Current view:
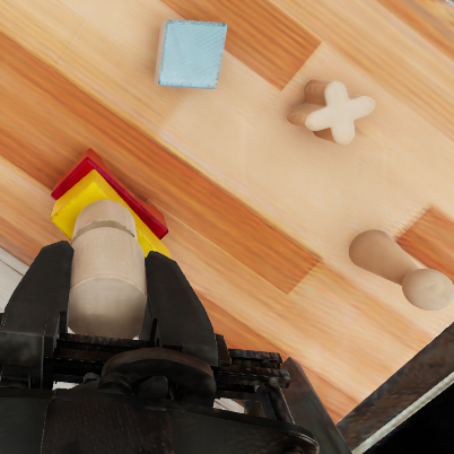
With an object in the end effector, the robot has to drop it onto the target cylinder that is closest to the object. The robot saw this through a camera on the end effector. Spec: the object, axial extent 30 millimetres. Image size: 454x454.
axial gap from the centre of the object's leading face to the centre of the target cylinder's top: 13 mm
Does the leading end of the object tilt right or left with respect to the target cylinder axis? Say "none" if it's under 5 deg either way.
none
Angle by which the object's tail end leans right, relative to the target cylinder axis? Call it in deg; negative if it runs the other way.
1
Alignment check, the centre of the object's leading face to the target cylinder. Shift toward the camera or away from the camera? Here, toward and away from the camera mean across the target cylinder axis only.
away
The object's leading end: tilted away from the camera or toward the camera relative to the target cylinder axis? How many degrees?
11 deg toward
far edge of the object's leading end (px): (105, 289)
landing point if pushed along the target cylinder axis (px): (106, 246)
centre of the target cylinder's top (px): (104, 252)
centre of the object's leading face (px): (106, 259)
